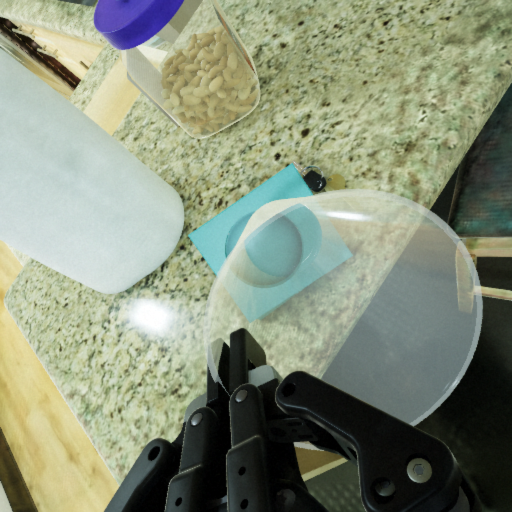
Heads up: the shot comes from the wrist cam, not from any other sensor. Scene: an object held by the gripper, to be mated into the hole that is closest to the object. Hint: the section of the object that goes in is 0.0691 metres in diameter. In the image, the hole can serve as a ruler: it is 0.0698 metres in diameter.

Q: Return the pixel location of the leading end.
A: [282, 238]

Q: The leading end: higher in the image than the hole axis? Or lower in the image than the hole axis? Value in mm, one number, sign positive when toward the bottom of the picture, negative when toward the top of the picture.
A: -10.7

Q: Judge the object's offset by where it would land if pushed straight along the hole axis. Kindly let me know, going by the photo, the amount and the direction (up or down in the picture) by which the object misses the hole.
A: Up, 10.7 mm

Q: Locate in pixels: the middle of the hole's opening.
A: [264, 249]

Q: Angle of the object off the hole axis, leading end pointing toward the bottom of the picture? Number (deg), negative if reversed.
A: -6

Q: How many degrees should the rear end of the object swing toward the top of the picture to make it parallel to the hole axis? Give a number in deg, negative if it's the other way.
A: 6

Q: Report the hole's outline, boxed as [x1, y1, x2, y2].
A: [224, 210, 303, 288]

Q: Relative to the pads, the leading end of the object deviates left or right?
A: Left

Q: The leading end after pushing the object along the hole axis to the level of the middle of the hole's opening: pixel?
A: [282, 237]

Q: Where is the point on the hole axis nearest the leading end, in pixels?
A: [264, 250]

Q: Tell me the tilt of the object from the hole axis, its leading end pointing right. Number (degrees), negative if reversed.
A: -4

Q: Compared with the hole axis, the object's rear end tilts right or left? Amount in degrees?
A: 4 degrees right

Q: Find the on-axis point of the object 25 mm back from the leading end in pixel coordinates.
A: [286, 244]

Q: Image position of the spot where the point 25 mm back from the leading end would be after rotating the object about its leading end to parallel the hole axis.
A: [284, 241]
